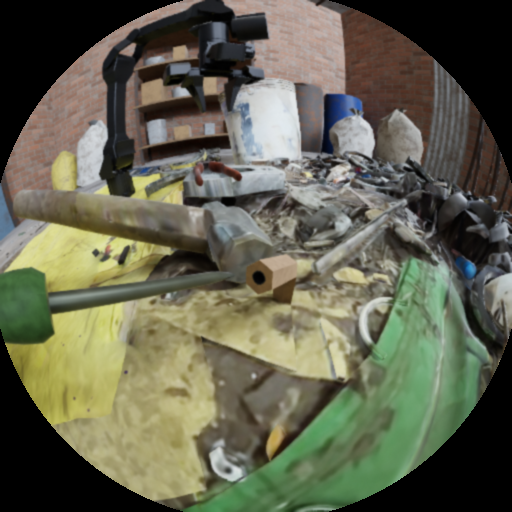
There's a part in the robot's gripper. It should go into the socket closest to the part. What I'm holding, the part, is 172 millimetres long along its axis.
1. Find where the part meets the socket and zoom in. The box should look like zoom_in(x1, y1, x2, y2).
zoom_in(170, 210, 300, 340)
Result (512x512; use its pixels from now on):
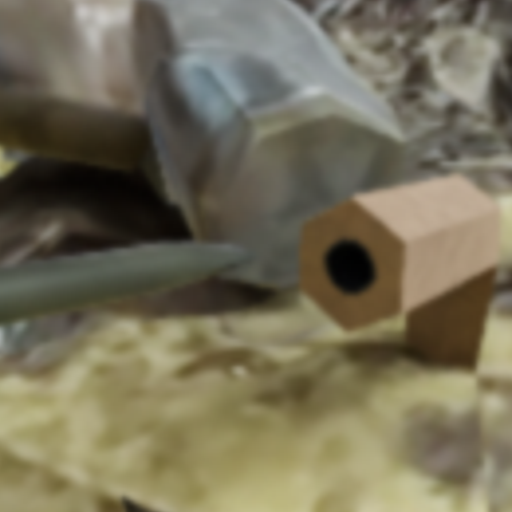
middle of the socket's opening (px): (349, 267)
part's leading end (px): (241, 252)
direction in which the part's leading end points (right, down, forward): [0.45, -0.02, 0.89]
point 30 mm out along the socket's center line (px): (156, 332)
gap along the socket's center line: 0.61 cm
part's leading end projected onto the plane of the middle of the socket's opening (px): (274, 244)
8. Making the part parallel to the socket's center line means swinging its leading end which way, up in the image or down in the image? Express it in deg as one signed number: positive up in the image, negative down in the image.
2
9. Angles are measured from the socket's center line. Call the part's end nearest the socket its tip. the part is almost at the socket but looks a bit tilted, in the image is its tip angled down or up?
its tip is angled down.
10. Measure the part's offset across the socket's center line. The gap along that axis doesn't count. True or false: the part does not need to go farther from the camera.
True
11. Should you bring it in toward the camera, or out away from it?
In toward the camera
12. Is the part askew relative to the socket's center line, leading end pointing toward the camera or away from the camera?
away
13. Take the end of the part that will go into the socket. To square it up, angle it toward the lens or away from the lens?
Toward the lens
